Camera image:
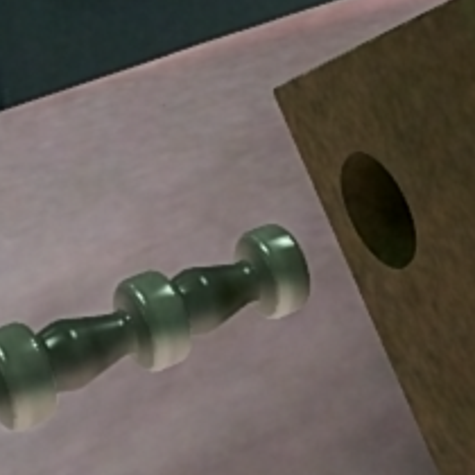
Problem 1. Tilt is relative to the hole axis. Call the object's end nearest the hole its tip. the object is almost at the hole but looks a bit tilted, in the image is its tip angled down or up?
its tip is angled down.

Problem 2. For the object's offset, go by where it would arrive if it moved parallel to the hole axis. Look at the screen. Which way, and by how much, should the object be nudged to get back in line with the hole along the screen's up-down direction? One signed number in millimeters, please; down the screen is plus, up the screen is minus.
-1.1 mm

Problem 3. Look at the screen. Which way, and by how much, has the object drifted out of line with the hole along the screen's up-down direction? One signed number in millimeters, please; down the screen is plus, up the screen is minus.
+1.1 mm

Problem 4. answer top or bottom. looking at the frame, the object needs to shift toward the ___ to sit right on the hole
top

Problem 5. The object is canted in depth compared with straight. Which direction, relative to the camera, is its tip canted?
Away from the camera

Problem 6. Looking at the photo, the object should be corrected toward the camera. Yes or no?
No
